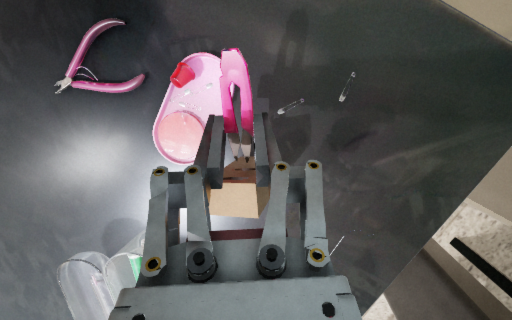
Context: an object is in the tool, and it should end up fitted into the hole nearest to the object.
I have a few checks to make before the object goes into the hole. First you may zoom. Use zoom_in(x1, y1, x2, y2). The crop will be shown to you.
zoom_in(190, 80, 290, 180)
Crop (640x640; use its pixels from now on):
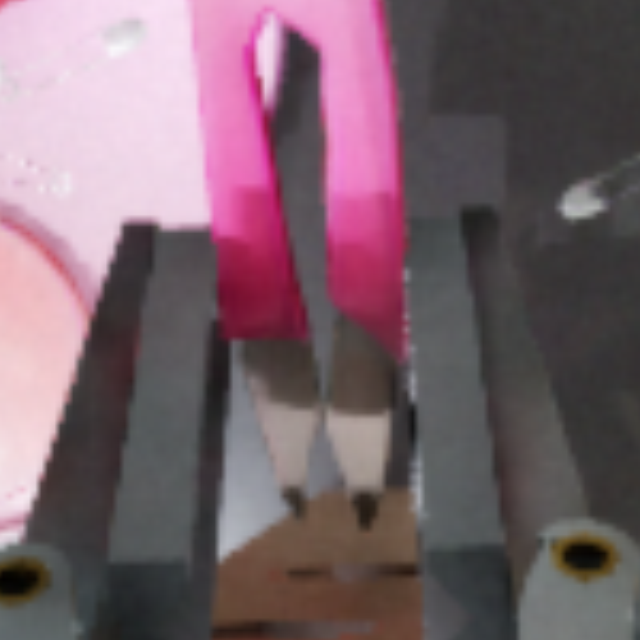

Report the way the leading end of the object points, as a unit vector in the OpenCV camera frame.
[0.03, 0.77, 0.64]

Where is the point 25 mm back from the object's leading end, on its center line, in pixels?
(321, 387)

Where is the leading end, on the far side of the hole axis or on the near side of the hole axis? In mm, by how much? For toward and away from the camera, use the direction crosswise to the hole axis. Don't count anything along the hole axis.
Can't tell exactly from this view: somewhere between 1.0 mm to the near side and 13.0 mm to the far side. A closer look or another angle would help.

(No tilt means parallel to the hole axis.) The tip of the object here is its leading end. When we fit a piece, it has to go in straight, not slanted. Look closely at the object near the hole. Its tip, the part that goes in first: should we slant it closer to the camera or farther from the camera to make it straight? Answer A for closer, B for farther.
A

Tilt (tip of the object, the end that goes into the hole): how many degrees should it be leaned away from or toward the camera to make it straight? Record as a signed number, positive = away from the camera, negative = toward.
-26°

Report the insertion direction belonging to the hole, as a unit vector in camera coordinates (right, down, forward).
[0.08, 0.97, 0.23]

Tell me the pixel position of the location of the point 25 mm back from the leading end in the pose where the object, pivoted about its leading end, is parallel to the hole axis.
(317, 356)

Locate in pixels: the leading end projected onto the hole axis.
(350, 534)

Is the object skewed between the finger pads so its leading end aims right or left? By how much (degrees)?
1° right

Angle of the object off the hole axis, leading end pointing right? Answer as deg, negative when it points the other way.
0

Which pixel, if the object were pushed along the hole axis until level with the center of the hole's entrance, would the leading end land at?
(338, 570)

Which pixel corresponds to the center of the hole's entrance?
(354, 572)

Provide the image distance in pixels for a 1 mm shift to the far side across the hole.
1.9

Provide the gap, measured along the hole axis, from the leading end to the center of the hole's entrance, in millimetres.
5.5

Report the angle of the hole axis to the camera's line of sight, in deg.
74
